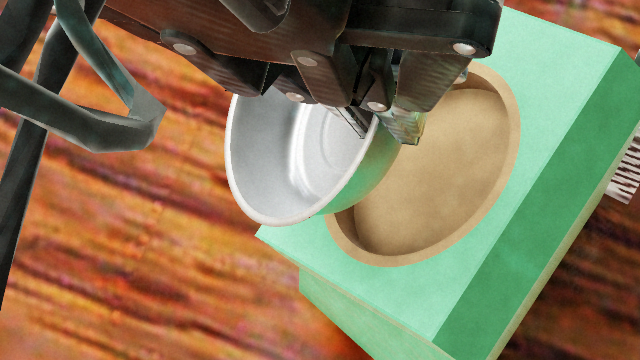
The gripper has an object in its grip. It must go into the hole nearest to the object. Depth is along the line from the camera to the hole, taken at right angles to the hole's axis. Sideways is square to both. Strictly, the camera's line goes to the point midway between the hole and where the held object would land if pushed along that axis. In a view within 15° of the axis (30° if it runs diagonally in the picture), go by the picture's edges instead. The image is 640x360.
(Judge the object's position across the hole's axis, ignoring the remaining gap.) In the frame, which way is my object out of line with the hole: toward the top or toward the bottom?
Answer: bottom
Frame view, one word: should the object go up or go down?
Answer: up
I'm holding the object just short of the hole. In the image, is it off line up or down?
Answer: down
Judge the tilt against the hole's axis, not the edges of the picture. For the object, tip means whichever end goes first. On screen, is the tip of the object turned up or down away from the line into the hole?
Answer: up
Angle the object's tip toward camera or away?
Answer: away
